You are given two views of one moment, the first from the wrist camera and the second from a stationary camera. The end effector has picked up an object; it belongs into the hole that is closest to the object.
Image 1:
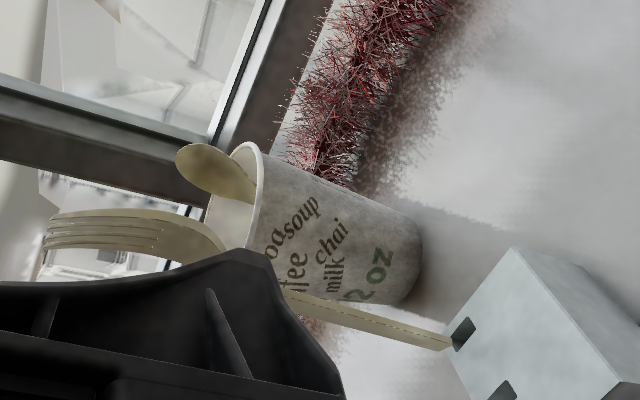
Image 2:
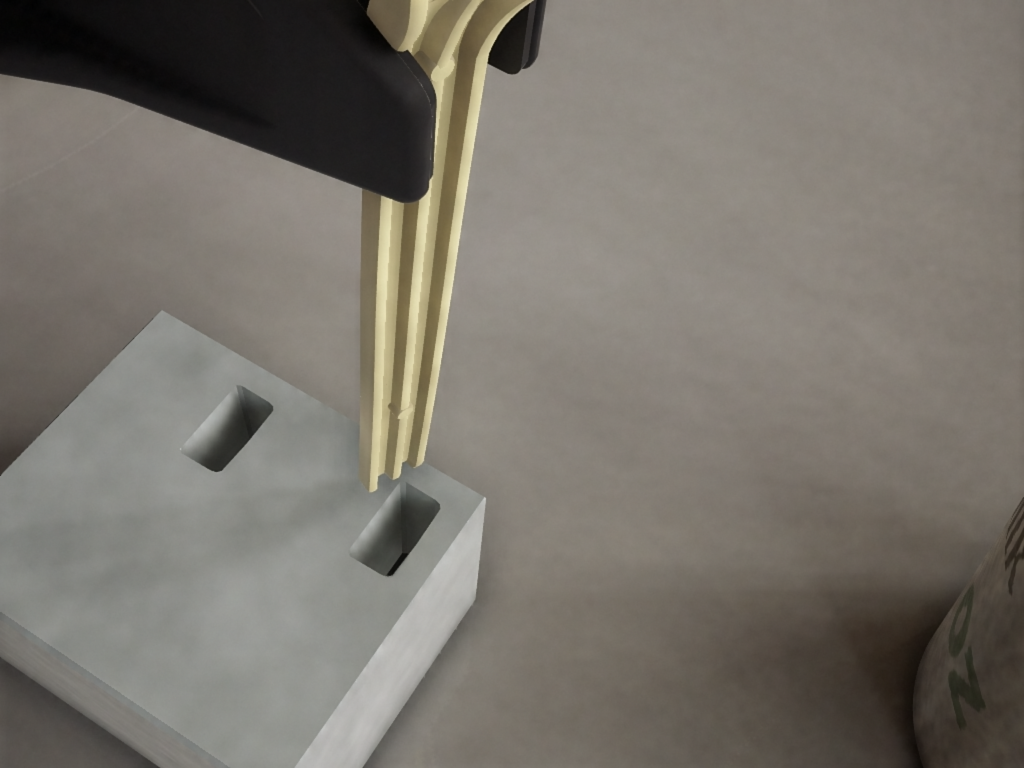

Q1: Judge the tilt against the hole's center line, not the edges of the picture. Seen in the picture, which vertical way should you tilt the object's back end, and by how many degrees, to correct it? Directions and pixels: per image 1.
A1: Down, 5°
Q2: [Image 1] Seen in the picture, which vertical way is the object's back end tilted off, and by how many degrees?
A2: Up, 5°
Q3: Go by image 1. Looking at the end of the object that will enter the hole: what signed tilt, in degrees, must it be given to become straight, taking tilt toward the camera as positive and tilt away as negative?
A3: -3°
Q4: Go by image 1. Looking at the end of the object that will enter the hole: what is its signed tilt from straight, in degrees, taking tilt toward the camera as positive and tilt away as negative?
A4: 3°
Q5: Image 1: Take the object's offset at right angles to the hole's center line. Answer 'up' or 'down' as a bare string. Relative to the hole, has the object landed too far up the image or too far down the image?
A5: down
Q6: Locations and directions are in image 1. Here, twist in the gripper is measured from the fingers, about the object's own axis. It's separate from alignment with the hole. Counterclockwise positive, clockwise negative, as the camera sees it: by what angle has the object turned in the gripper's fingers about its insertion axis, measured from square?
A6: -24°
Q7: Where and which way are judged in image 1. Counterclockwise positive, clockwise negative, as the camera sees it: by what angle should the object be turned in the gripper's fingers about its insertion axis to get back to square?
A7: 24°
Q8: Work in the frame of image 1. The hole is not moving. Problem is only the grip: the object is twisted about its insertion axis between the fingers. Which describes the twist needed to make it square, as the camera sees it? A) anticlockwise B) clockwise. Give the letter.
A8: A
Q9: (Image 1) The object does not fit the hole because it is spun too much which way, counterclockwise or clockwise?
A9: clockwise
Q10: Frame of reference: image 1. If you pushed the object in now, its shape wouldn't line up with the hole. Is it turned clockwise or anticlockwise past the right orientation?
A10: It's turned clockwise past it.
